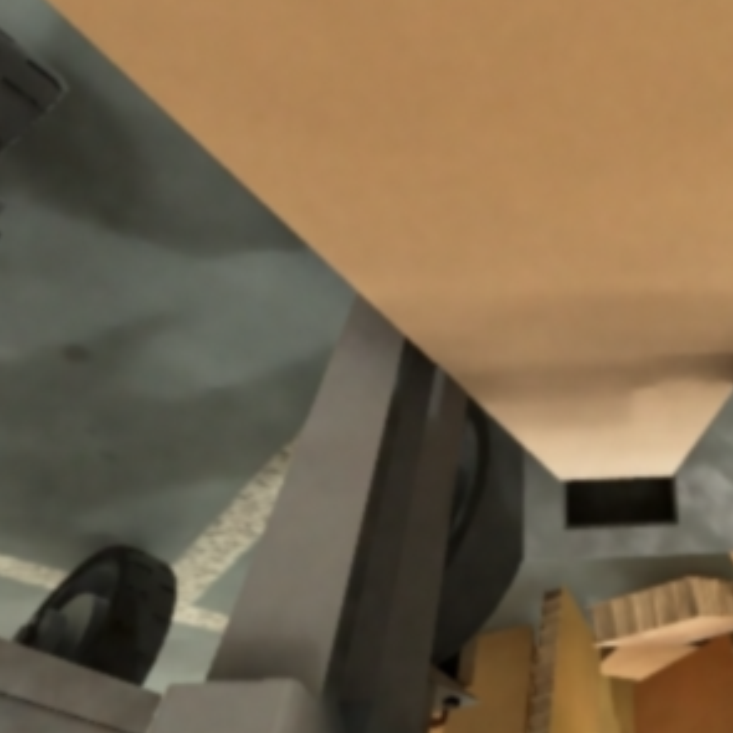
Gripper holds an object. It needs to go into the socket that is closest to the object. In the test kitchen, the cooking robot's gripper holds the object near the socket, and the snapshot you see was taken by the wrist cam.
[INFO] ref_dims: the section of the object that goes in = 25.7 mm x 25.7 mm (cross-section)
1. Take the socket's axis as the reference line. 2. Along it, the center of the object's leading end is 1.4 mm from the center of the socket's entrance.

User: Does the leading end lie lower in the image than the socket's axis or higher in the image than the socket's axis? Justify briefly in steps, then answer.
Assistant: Leading end at (614, 419), socket at (618, 464)
Gap along the axis ≈ 1.4 mm
Pushed straight in, it lands at (614, 419)
Its miss has a component of 45.0 px toward the top of the picture
Scale that way ≈ 4.52 px/mm
Offset = 45.0 / 4.52 = 10.0 mm
So: higher
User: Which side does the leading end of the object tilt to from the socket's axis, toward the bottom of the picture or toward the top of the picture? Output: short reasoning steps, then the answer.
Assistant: Leading end at (614, 419)
50 mm back along its center line: (610, 378)
If it were straight, that would be at (613, 401)
The difference has a component of 23.5 px toward the top of the picture
At about 5.89 px/mm, that's 23.5 / 5.89 = 4.0 mm
Its rear end leans asin(4.0 / 50) = 5° that way, so its leading end points toward the bottom of the picture
So: down
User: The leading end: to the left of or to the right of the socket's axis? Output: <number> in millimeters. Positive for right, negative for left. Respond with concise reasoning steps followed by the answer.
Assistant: Leading end at (614, 419), socket at (618, 464)
Gap along the axis ≈ 1.4 mm
Pushed straight in, it lands at (614, 419)
Its miss has a component of 4.0 px left
Scale that way ≈ 4.21 px/mm
Offset = 4.0 / 4.21 = 1.0 mm
So: -1.0
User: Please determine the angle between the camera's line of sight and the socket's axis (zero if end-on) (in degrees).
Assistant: 0
